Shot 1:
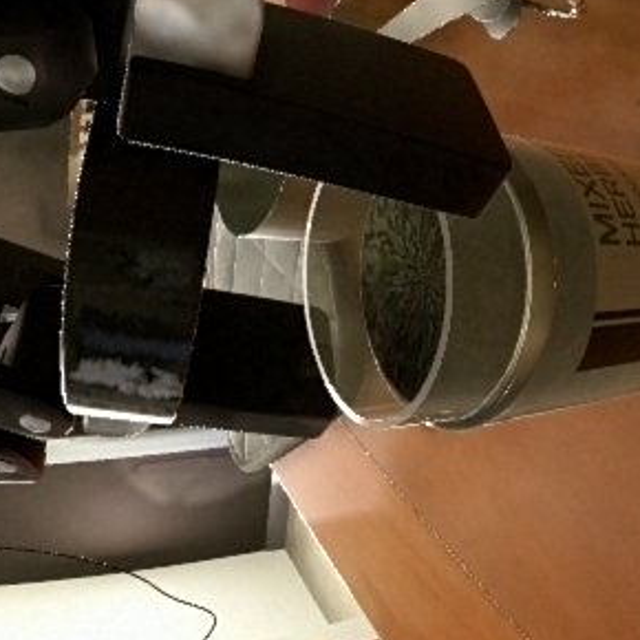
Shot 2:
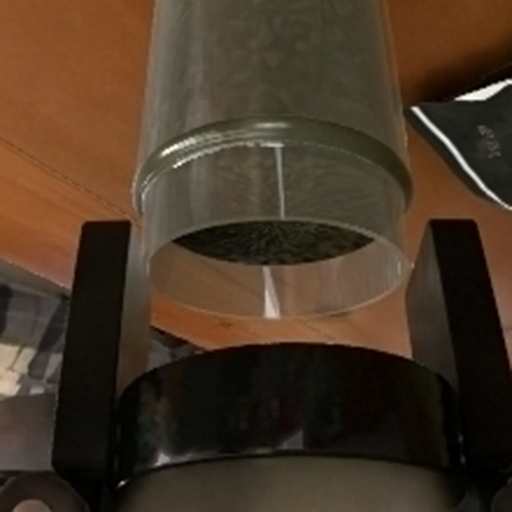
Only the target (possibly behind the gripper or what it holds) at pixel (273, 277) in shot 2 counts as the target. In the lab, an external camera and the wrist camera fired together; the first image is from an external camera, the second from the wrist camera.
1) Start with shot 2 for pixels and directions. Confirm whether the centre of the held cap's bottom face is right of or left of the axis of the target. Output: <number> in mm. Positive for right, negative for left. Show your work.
Leading end at [287, 420], target at [273, 277]
Gap along the axis ≈ 22.5 mm
Pushed straight on, it lands at [286, 262]
Its miss has a component of 13.0 px right
Scale that way ≈ 6.89 px/mm
Offset = 13.0 / 6.89 = 1.9 mm
Final answer: 1.9

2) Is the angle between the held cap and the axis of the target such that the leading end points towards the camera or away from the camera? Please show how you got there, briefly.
If it were straight, the held cap would be seen about 80° from end-on
It's seen about 68° from end-on
Its rear end leans 80 - 68 = 12° towards the camera, so its leading end points away from the camera
Final answer: Away

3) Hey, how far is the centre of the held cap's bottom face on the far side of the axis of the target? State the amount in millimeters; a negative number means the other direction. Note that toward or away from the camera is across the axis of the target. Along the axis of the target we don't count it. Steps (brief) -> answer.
Shot 2: leading end at [287, 420], target at [273, 277]
Shot 1: leading end at [189, 239], target at [361, 278]
Let g be the gap along the axis, d the offset away from shot 2's camera, and s the offset to the right in shot 2
s ≈ 1.9 mm
In shot 2 it looks 18.8 mm out along the axis: 0.93 g + 0.38 d = 18.8
In shot 1 it looks -5.3 mm across the axis (down is positive): 0.75 d - 0.66 s = -5.3
Solving: g = 22.4 mm, d = -5.4 mm
Final answer: -5.4
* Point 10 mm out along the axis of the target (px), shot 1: [291, 280]
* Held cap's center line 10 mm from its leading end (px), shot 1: [109, 228]
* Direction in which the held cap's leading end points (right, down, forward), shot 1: [0.94, 0.11, 0.33]
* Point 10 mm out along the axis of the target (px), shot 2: [273, 341]
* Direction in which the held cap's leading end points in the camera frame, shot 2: [0.02, -0.83, 0.56]
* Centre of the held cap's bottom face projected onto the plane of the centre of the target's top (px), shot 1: [353, 240]

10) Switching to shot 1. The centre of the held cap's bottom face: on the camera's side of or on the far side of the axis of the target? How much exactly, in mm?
Far side, 2.3 mm
